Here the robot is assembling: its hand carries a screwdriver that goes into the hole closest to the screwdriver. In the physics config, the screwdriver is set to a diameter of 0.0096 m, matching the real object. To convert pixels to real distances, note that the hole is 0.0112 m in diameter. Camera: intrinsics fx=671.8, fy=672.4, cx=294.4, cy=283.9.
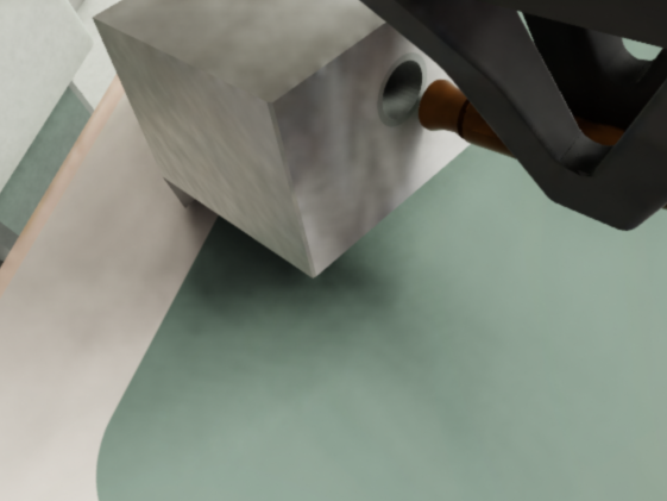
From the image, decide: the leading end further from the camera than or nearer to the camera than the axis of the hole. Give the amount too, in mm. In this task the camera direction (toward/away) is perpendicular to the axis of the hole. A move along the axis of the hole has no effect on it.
5 mm further

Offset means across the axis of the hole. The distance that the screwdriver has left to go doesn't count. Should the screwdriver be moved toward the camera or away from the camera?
toward the camera

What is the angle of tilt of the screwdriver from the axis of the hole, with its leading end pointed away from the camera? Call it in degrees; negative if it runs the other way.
+3

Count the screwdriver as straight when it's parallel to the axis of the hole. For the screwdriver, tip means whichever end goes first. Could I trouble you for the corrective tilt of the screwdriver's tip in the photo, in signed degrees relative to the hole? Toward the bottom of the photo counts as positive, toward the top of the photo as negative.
-4°

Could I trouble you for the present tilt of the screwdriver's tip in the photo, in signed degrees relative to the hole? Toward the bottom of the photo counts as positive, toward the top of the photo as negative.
+4°

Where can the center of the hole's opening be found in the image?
x=402, y=90

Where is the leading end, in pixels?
x=433, y=104

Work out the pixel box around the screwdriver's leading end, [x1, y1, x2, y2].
[416, 78, 449, 129]

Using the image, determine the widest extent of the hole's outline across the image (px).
63

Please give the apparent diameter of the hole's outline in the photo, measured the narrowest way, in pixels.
34

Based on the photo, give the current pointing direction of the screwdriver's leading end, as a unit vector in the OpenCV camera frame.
[-0.65, -0.41, 0.64]

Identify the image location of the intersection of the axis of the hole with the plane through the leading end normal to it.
x=419, y=97

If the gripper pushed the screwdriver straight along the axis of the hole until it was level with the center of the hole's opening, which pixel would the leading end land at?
x=416, y=97
